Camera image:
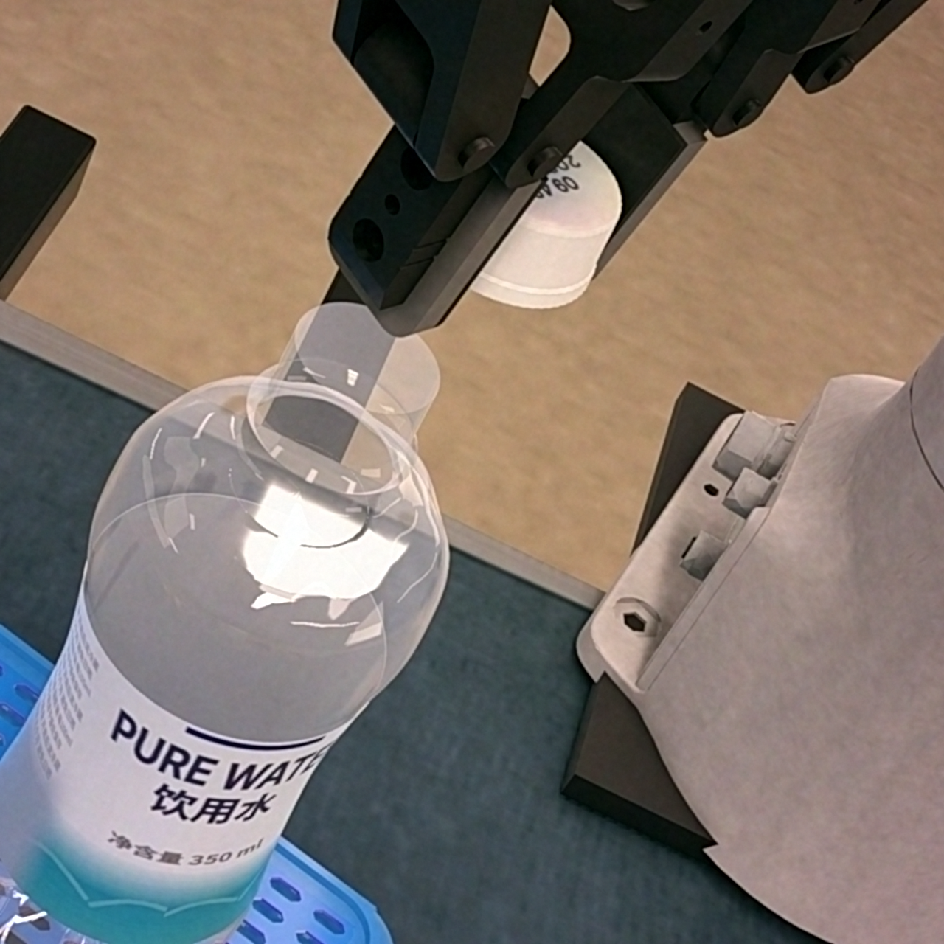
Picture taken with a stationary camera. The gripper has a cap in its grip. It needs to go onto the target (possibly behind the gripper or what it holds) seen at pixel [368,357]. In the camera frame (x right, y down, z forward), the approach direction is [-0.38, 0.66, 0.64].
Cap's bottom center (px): (498, 241)
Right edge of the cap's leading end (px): (587, 286)
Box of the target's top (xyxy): [294, 303, 440, 413]
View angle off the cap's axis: 57 degrees
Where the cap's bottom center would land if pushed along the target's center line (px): (430, 368)
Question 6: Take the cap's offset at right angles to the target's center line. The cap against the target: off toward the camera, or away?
away
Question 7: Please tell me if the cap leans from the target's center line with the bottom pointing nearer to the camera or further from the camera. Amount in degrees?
1 degree nearer
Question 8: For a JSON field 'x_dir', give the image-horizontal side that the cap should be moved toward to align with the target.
left
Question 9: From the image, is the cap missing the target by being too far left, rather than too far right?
No
